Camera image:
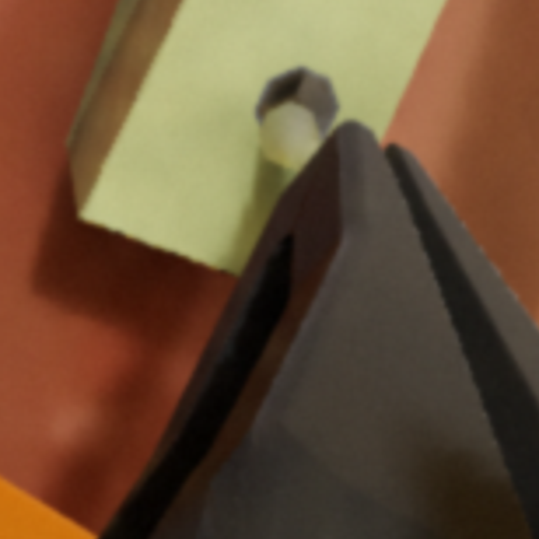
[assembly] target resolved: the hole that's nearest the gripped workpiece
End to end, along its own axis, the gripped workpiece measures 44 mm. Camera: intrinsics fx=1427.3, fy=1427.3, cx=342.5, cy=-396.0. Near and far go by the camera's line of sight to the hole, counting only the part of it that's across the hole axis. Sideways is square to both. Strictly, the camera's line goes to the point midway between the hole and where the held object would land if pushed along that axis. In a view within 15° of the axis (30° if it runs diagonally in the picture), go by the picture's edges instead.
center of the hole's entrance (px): (297, 109)
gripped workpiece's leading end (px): (287, 132)
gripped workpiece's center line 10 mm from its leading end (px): (303, 152)
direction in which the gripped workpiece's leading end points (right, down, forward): [-0.23, 0.12, 0.96]
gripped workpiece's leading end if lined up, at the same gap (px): (298, 111)
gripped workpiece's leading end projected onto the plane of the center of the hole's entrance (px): (285, 130)

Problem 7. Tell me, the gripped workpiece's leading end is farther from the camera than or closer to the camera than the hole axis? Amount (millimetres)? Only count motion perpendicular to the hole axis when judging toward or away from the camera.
farther, 1.5 mm

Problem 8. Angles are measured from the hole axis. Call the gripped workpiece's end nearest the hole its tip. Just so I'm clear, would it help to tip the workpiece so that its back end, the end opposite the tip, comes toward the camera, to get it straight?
No

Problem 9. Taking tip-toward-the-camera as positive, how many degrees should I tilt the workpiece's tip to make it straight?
7 degrees
